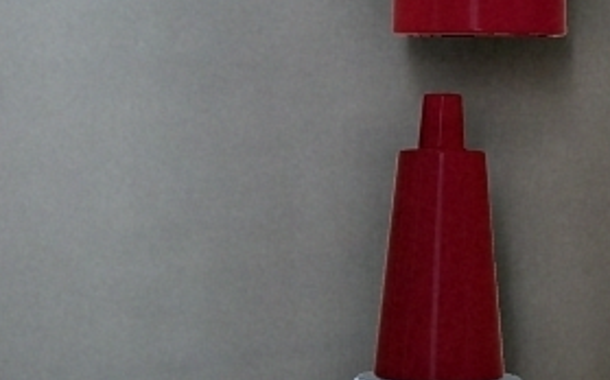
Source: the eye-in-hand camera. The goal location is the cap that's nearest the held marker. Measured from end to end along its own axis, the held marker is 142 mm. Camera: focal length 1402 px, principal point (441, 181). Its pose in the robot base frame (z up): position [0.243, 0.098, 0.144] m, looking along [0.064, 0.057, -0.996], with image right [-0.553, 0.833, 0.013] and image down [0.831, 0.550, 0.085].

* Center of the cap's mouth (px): (479, 35)
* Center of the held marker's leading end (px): (442, 94)
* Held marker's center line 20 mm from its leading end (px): (439, 315)
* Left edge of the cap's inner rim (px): (404, 34)
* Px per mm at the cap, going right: 10.4
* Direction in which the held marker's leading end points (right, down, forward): [0.01, -1.00, 0.02]
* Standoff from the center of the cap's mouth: 5.5 mm
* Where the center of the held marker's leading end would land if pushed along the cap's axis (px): (443, 33)
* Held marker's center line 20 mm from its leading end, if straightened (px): (440, 312)
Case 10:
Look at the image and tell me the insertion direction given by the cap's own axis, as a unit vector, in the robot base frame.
[-0.84, -0.55, 0.00]
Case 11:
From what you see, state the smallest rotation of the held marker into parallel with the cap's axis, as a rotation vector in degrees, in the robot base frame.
[-3, 5, 0]
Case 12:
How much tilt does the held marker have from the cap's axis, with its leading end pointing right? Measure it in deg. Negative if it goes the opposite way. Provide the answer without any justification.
0
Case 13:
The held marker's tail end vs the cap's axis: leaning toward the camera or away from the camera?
Toward
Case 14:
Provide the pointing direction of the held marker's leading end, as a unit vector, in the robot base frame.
[-0.84, -0.54, -0.10]
